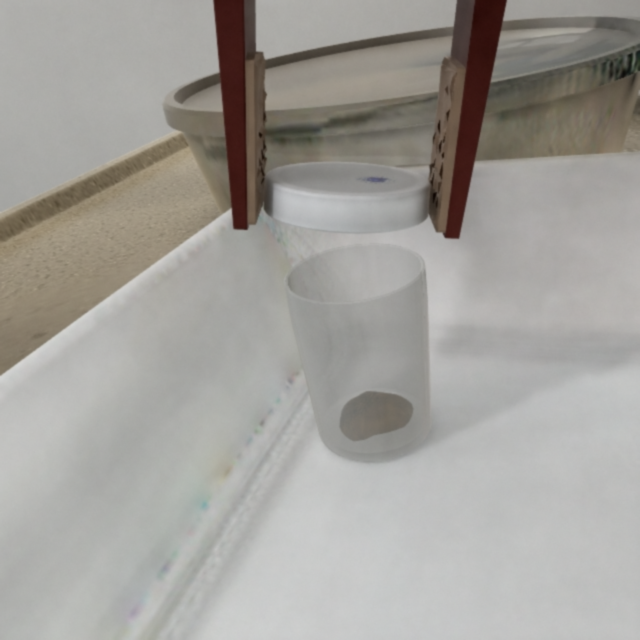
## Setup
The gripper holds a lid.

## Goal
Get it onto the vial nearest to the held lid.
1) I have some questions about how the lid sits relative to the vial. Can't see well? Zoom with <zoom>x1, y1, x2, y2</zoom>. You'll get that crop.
<zoom>220, 140, 470, 390</zoom>
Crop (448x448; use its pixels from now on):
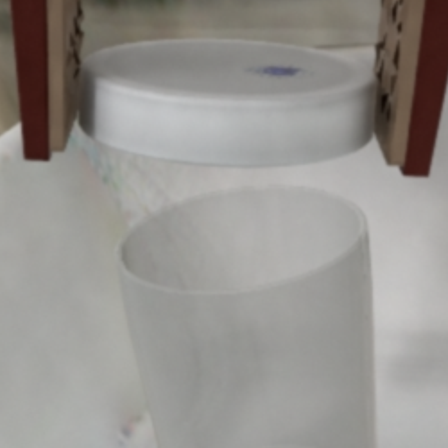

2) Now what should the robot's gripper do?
Swing the lid's top 11° left and 4° towards the camera, pivoting on its lower end. Then guide it straight on.

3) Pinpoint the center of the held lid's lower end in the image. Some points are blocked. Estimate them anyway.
(225, 126)

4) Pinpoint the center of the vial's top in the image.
(239, 233)

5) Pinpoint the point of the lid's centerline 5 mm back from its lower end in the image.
(227, 92)

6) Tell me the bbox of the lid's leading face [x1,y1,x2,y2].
[78, 92, 372, 168]

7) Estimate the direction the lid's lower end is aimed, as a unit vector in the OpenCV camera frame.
[-0.03, 0.91, 0.41]

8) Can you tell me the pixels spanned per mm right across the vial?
6.4

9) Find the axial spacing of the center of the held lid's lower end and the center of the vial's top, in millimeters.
17.5 mm

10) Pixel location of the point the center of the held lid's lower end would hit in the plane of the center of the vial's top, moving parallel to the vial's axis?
(240, 233)

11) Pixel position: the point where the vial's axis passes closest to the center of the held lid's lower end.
(224, 126)

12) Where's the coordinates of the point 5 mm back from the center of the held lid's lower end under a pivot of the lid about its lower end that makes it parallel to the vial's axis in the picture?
(220, 93)
